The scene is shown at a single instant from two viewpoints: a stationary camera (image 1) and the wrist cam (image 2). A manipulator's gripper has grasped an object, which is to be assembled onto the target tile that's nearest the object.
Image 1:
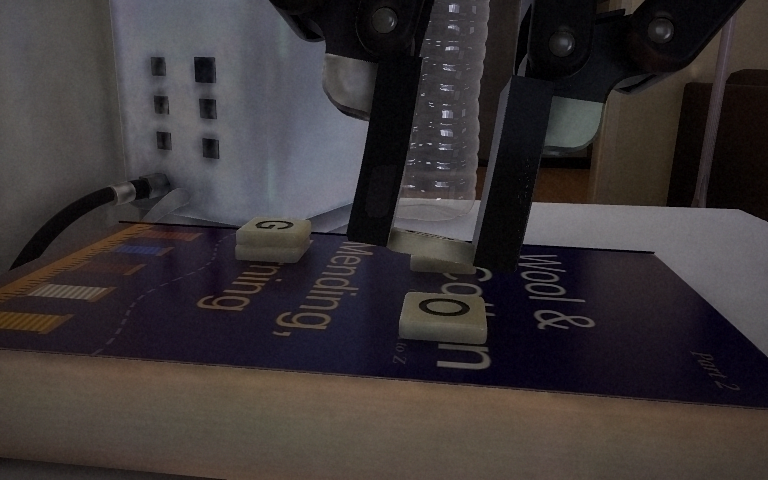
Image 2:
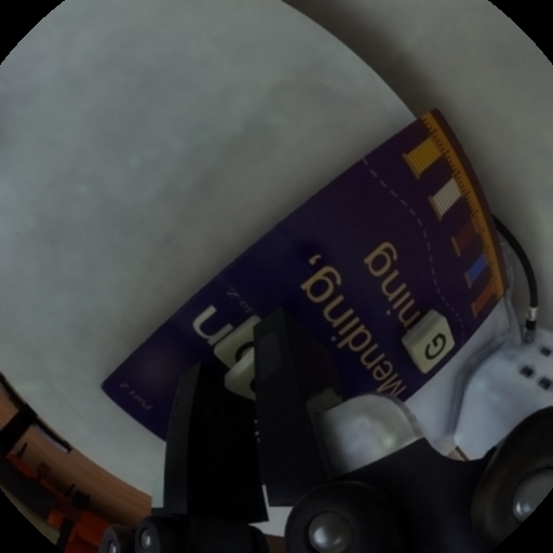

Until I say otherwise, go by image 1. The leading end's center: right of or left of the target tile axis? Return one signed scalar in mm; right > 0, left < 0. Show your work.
Leading end at (425, 253), target tile at (443, 307)
Gap along the axis ≈ 12.1 mm
Pushed straight on, it lands at (423, 303)
Its miss has a component of 20.5 px left
Scale that way ≈ 4.33 px/mm
Offset = 20.5 / 4.33 = 4.7 mm
Final answer: -4.7
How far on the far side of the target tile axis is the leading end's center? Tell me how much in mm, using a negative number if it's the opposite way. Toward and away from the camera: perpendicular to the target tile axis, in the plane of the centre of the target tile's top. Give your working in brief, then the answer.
Image 1: leading end at (425, 253), target tile at (443, 307)
Image 2: leading end at (269, 371), target tile at (252, 356)
Let g be the gap along the axis, d the offset away from image 1's camera, and s the offset to the right in image 1
s ≈ -4.7 mm
In image 1 it looks 11.8 mm out along the axis: 0.93 g + 0.37 d + 0.01 s = 11.8
In image 2 it looks 4.5 mm across the axis (right is positive): 0.66 d - 0.75 s = 4.5
Solving: g = 12.2 mm, d = 1.5 mm
Final answer: +1.5
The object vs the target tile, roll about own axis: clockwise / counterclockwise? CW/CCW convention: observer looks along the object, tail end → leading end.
Counterclockwise
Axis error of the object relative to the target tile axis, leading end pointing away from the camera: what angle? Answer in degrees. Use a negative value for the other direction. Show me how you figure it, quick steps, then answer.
If it were straight, the object would be seen about 73° from end-on
It's seen about 86° from end-on
Its tail end leans 86 - 73 = 13° away from the camera, so its leading end points towards the camera
Final answer: -13
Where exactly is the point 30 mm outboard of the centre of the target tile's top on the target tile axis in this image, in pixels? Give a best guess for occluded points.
(451, 178)
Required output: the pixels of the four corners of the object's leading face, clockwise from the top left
(379, 242), (456, 256), (477, 266), (390, 251)
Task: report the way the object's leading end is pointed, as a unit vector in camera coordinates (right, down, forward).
[-0.19, 0.98, 0.06]
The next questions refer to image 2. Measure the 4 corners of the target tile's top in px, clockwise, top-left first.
(211, 353), (255, 317), (293, 357), (250, 388)
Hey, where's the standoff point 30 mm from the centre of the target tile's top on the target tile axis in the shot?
(255, 423)
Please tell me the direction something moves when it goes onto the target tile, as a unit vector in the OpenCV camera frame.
[-0.10, -0.21, 0.97]
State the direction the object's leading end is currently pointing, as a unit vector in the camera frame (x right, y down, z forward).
[-0.13, -0.46, 0.88]
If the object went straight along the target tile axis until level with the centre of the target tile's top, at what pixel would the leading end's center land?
(266, 350)
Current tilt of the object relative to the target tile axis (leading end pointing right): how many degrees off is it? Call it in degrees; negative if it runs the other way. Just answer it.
-1
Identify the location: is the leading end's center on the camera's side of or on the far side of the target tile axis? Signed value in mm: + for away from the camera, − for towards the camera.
-1.8
